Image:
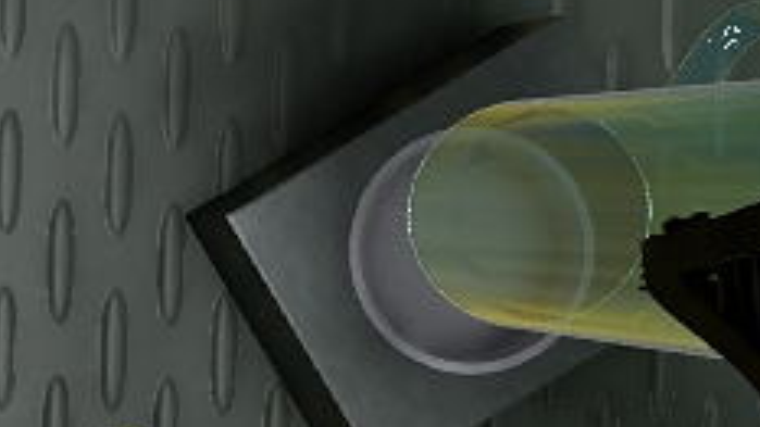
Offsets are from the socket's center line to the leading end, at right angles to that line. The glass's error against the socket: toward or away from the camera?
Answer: Away
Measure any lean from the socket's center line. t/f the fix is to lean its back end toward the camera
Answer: false
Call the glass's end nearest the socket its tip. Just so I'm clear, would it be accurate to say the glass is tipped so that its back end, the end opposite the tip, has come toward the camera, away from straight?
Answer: Yes
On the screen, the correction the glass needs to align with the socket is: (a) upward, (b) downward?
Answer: (b) downward
